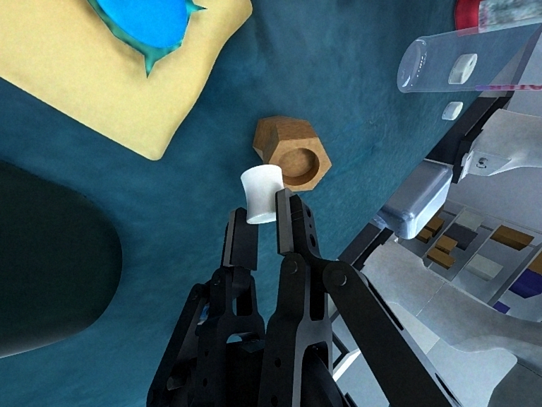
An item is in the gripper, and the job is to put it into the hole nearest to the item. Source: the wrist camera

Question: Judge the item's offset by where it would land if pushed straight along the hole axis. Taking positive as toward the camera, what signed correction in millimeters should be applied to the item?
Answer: -5.6 mm
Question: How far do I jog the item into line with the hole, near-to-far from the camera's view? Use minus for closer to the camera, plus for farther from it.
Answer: +5.6 mm
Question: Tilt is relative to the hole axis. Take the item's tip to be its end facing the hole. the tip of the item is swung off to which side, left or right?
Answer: left
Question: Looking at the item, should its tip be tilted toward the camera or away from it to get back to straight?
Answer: away
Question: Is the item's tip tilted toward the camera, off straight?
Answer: Yes.
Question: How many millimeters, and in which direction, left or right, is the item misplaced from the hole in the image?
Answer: 26.3 mm, left
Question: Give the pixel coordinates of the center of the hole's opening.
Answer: (297, 168)
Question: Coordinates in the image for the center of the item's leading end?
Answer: (261, 175)
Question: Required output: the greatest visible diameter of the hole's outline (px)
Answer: 44 px
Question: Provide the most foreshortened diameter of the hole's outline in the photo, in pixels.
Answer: 37 px
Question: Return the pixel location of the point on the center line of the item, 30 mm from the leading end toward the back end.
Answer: (270, 217)
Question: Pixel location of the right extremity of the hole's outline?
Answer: (319, 164)
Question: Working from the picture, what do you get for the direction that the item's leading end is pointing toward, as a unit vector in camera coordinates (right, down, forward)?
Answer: [-0.21, -0.95, 0.25]
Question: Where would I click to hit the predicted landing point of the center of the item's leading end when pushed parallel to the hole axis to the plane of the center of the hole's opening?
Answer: (261, 168)
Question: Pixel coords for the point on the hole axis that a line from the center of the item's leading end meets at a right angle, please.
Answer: (299, 175)
